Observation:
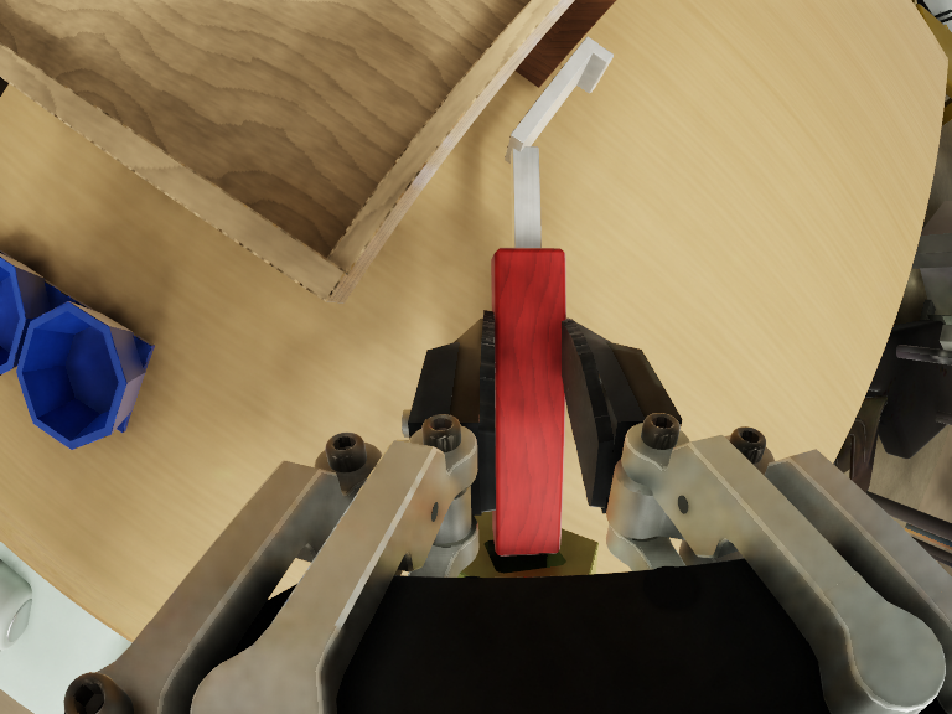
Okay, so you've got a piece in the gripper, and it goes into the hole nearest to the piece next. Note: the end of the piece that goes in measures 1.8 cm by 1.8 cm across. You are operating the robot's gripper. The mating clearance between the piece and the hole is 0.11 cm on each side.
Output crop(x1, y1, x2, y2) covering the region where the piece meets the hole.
crop(370, 310, 730, 670)
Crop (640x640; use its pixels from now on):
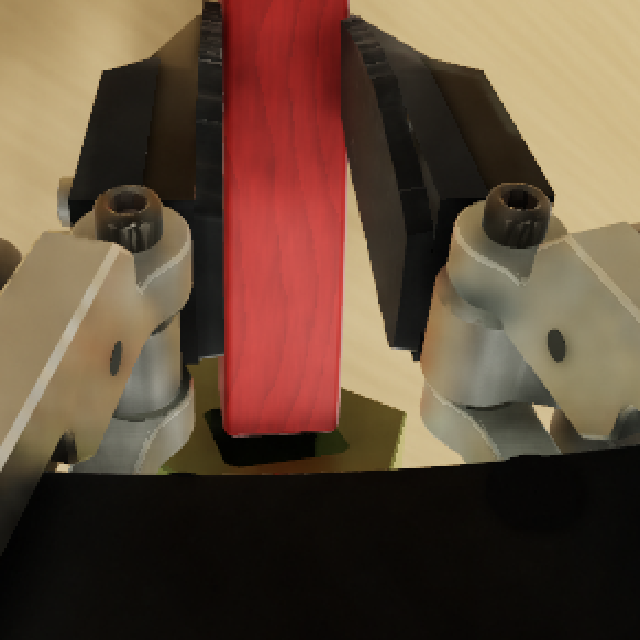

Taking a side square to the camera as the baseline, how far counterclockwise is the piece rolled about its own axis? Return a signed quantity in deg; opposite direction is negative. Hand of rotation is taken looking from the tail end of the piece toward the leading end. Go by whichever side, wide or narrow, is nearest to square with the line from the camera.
7

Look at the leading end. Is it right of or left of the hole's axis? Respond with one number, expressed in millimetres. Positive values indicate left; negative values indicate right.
-0.3

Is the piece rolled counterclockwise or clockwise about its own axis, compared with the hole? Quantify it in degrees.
clockwise, 9 deg
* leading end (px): (275, 413)
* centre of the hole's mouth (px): (274, 430)
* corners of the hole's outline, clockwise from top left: (201, 410), (314, 397), (353, 451), (226, 468)
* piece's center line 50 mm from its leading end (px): (280, 110)
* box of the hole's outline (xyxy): [201, 397, 353, 468]
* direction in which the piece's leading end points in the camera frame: [0.01, 1.00, 0.10]
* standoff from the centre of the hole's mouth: 2.2 mm
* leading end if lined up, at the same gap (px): (274, 419)
